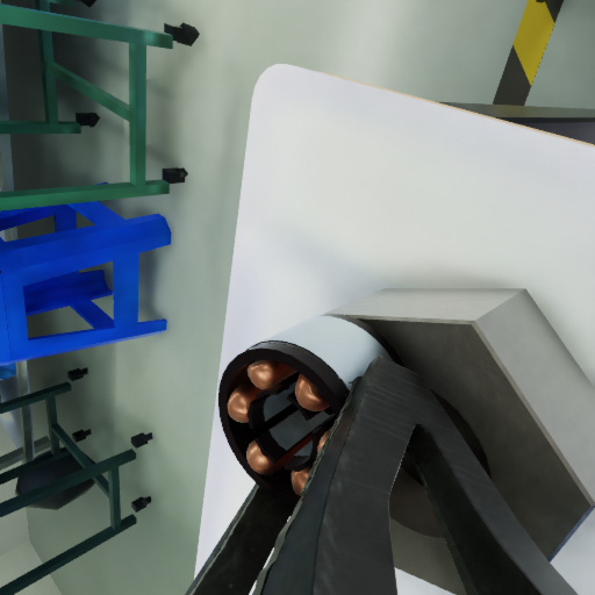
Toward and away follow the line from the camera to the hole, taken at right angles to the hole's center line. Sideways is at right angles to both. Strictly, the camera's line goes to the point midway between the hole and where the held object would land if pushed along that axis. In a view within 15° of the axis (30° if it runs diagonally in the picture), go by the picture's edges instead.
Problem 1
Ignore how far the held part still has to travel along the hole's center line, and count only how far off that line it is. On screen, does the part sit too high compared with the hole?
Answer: Yes

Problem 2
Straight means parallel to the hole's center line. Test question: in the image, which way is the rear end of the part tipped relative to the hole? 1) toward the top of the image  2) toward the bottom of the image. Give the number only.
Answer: 2

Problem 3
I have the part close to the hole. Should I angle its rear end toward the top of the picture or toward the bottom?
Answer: Top

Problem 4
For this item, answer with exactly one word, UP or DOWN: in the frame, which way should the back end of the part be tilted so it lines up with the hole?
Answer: UP

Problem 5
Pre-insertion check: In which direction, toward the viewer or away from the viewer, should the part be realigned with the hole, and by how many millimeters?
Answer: Toward the viewer, 1.3 mm

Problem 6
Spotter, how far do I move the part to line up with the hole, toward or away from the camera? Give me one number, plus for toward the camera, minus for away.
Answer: +1.3 mm

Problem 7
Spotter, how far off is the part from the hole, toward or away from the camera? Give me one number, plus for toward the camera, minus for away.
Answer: -1.3 mm

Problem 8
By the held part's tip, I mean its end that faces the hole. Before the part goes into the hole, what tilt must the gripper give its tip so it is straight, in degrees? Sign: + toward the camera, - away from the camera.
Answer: +5°
